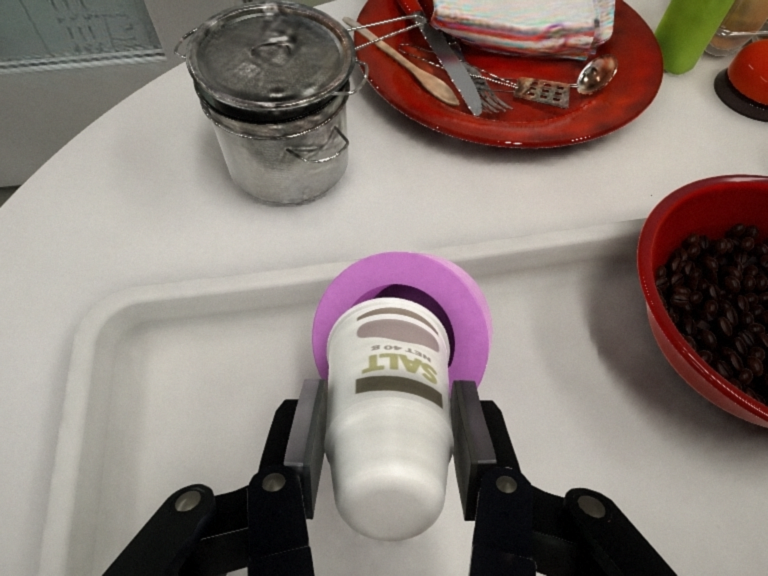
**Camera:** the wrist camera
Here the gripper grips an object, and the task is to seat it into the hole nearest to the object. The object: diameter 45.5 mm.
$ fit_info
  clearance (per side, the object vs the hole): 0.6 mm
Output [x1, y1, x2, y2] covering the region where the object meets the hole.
[160, 206, 530, 576]
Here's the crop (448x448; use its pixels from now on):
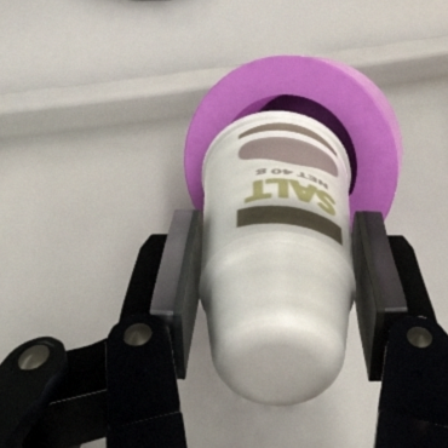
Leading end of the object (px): (276, 174)
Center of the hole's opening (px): (286, 165)
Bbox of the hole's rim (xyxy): [218, 94, 357, 235]
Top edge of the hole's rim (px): (286, 94)
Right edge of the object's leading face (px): (349, 168)
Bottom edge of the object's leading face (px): (275, 232)
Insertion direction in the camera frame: [0.24, -0.06, 0.97]
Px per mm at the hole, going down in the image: 3.0
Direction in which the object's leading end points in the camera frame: [0.00, -0.46, 0.89]
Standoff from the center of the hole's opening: 13.1 mm
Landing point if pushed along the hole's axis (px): (285, 167)

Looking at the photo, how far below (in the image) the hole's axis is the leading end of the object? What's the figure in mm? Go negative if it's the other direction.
+0.9

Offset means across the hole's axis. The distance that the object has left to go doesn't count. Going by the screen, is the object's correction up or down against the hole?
The correction is up on the screen.

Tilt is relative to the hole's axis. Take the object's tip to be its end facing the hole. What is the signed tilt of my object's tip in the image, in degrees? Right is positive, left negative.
-13°

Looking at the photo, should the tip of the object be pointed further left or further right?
It should be pointed further right.

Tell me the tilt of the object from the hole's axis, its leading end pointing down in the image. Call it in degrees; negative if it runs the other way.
-24
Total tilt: 28°
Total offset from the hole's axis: 0.9 mm
